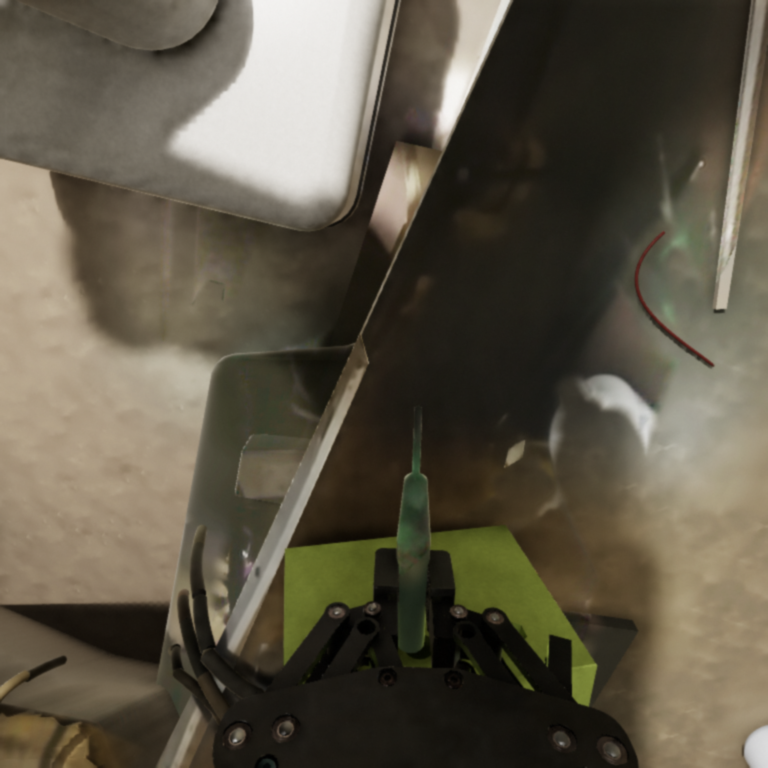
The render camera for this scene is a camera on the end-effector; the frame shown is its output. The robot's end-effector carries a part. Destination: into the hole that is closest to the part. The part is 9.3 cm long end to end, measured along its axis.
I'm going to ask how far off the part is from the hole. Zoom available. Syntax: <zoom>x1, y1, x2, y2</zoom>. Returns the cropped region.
<zoom>360, 560, 520, 720</zoom>
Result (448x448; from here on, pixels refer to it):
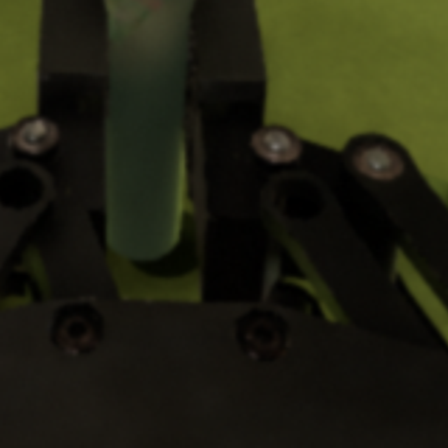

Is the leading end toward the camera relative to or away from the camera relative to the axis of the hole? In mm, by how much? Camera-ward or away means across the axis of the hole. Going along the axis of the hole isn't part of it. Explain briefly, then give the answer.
Leading end at (140, 233), hole at (164, 240)
Gap along the axis ≈ 6.4 mm
Pushed straight in, it lands at (139, 271)
Its miss has a component of 32.5 px toward the camera
Scale that way ≈ 6.44 px/mm
Offset = 32.5 / 6.44 = 5.0 mm
=> Toward, 5.0 mm

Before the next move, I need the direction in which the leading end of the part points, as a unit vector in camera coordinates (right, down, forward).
[-0.01, 0.94, 0.35]

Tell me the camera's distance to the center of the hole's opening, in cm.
21.2 cm

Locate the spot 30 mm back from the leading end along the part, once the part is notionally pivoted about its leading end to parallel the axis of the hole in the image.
(146, 46)

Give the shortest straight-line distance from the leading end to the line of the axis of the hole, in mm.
6.0 mm
